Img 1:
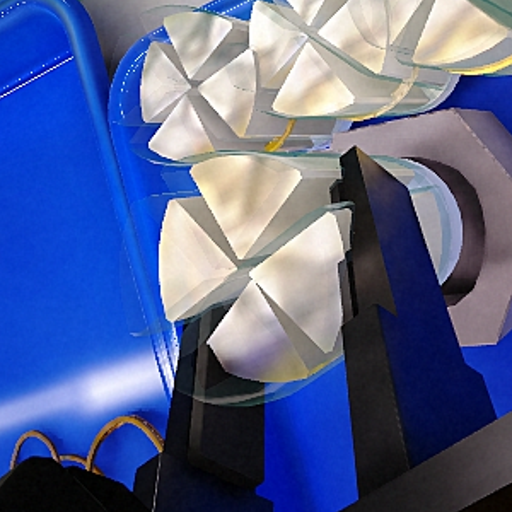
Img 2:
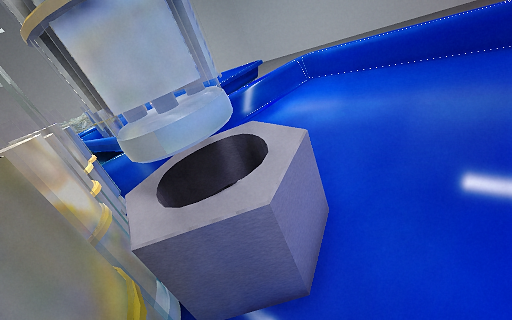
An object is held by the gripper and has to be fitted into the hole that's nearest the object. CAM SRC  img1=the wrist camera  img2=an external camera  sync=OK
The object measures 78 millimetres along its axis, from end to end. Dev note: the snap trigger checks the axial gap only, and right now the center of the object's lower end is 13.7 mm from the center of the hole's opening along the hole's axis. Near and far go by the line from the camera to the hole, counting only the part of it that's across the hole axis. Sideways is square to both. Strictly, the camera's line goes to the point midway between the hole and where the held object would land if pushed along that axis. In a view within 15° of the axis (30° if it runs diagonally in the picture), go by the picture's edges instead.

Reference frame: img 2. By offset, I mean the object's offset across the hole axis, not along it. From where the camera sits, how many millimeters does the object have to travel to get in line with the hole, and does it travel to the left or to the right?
3 mm, to the right
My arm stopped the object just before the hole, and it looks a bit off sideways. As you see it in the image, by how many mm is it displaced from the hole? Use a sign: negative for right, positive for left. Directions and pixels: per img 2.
+3 mm
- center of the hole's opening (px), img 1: [410, 233]
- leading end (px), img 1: [395, 228]
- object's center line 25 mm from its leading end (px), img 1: [353, 240]
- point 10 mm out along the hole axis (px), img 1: [396, 238]
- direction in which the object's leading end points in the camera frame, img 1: [0.44, 0.00, 0.90]
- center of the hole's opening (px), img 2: [211, 163]
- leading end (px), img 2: [184, 133]
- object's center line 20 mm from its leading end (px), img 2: [150, 74]
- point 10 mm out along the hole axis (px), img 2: [198, 139]
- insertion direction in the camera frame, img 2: [0.35, 0.82, 0.45]
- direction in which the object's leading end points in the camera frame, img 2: [0.35, 0.82, 0.46]
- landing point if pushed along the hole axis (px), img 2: [203, 166]
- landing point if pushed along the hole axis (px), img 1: [414, 223]
